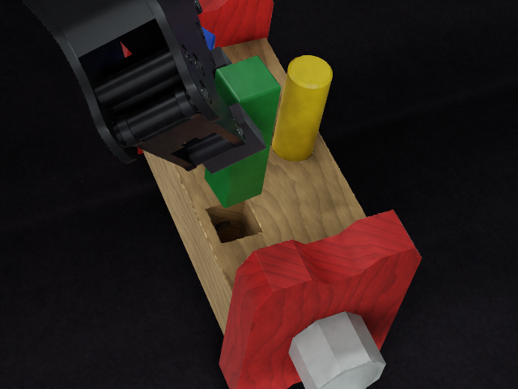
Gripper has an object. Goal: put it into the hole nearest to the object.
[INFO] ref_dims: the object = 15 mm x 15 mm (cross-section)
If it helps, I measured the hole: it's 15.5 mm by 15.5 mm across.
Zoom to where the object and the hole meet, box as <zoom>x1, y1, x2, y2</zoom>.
<zoom>80, 50, 320, 290</zoom>
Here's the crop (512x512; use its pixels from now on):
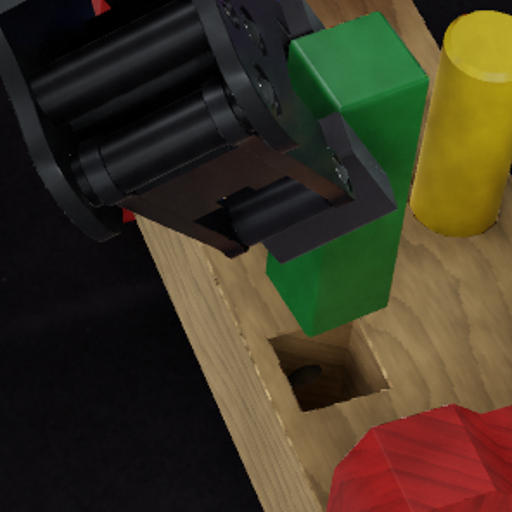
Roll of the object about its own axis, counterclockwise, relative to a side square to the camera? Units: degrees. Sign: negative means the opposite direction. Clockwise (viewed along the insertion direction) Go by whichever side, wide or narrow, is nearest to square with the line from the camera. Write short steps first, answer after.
Across its bottom, its midline runs from (284,306) to (368,273)
Square to the camera, that would run from (279,283) to (374,296)
So it's rolled about 36° counterclockwise
=> 36
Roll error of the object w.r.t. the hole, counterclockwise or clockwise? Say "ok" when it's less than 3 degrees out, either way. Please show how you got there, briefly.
Across its bottom, its midline runs from (284,306) to (368,273)
Matched to the hole, that would run from (282,302) to (370,277)
So it's rolled about 7° counterclockwise
=> counterclockwise
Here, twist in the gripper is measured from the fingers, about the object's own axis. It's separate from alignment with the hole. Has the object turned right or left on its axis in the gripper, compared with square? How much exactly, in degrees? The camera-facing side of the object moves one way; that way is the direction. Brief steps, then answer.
Across its bottom, its midline runs from (284,306) to (368,273)
Square in the fingers, that would run from (280,297) to (372,282)
So it's rolled about 14° right
=> right, 14 degrees
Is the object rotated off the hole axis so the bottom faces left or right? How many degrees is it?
right, 1 degree
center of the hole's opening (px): (329,361)
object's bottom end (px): (326,290)
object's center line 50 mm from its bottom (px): (357,77)
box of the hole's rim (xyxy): [268, 313, 391, 412]
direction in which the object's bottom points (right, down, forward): [-0.11, 0.58, 0.81]
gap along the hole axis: 20.0 mm
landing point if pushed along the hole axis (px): (314,362)
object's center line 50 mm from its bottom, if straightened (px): (361,76)
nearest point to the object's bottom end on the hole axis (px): (341,290)
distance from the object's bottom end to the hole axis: 2.4 mm
